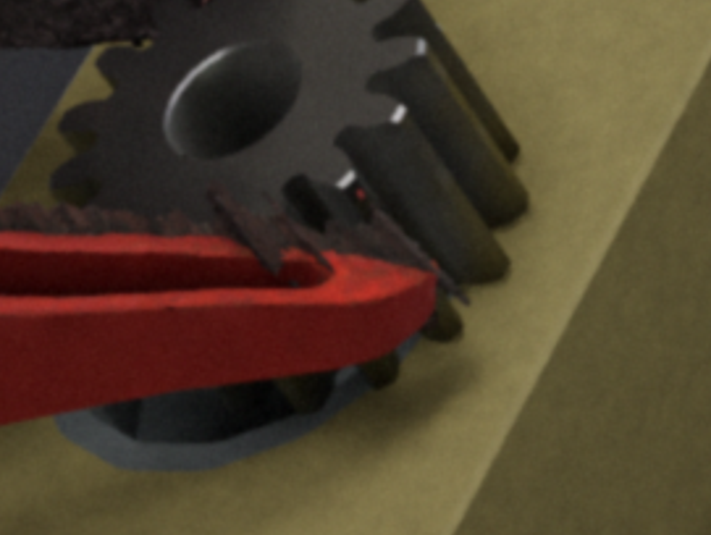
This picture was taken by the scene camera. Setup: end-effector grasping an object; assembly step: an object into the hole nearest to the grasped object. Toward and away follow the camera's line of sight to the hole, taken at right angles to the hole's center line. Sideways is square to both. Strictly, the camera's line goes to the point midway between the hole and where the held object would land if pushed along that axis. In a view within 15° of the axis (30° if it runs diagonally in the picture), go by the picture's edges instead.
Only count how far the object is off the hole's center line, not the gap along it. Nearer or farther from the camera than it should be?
nearer
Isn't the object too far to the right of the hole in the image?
Yes
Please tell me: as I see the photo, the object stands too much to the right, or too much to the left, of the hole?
Too much to the right
